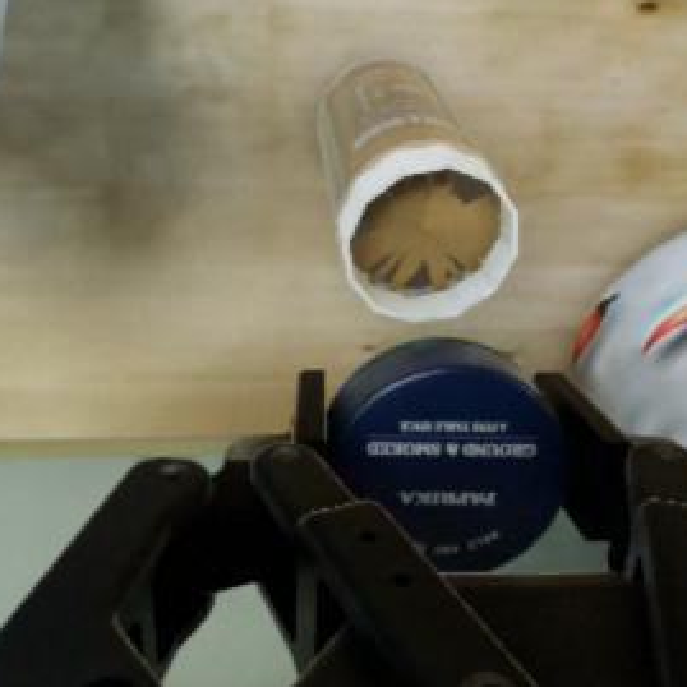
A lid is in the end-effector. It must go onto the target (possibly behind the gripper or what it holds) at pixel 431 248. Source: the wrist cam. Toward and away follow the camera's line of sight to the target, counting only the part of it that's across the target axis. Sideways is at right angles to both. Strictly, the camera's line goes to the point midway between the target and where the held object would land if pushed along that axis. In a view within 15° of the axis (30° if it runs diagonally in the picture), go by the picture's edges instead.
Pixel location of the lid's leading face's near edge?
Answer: x=395, y=345
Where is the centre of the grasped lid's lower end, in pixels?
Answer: x=434, y=444
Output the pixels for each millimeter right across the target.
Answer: 4.0
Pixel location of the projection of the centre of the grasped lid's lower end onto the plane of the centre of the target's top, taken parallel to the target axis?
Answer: x=401, y=335
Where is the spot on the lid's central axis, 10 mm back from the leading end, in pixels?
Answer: x=443, y=466
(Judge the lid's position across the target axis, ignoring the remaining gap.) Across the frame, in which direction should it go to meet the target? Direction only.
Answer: right
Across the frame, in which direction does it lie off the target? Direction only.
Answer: left
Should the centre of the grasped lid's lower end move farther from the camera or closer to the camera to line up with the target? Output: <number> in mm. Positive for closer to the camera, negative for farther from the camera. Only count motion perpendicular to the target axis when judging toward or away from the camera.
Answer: 23
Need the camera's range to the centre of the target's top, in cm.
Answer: 18.5 cm
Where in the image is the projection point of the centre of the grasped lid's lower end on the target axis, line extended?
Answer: x=475, y=347
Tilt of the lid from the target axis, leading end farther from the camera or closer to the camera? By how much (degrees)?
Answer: 16.0° farther
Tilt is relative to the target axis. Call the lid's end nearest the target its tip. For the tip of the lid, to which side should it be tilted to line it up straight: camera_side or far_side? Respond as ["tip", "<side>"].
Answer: ["tip", "camera_side"]
